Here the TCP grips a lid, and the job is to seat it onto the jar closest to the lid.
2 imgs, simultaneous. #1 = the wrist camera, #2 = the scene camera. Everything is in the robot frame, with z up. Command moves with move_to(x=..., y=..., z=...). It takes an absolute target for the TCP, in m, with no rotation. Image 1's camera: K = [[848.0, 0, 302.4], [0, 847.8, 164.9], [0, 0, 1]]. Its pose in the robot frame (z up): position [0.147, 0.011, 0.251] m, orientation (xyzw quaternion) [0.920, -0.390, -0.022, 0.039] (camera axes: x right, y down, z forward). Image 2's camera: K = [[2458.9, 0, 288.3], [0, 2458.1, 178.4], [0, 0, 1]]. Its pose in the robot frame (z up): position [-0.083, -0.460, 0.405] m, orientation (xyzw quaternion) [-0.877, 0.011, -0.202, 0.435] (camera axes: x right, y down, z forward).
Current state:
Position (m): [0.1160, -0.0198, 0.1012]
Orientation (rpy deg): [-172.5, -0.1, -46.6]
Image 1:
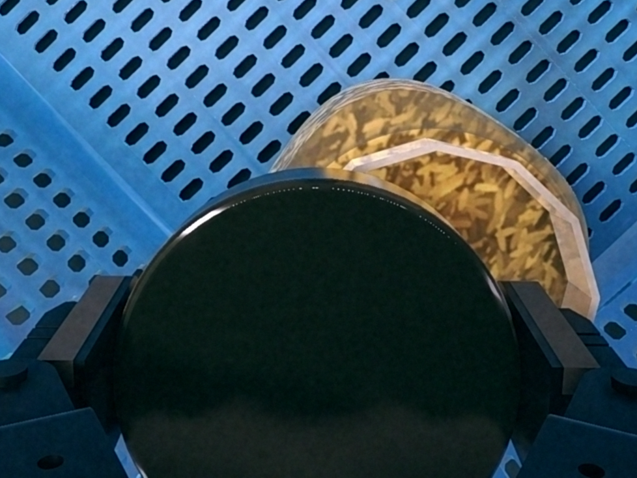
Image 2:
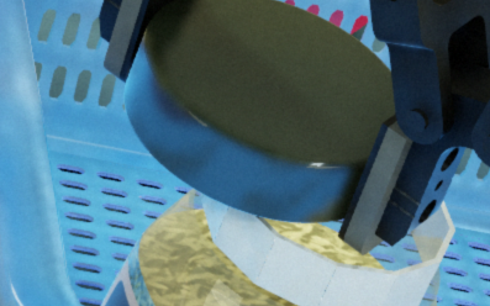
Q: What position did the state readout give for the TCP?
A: [0.1160, -0.0198, 0.1012]
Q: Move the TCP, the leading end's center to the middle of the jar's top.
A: move_to(x=0.1364, y=-0.0310, z=0.0969)
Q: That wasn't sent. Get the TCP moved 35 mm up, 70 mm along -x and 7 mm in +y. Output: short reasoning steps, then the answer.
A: Now at [0.1160, -0.0198, 0.1012]
Move by [-0.0700, 0.0070, 0.0350]
x: 0.1160 - 0.0700 = 0.0460
y: -0.0198 + 0.0070 = -0.0128
z: 0.1012 + 0.0350 = 0.1362
=> move_to(x=0.0460, y=-0.0128, z=0.1362)
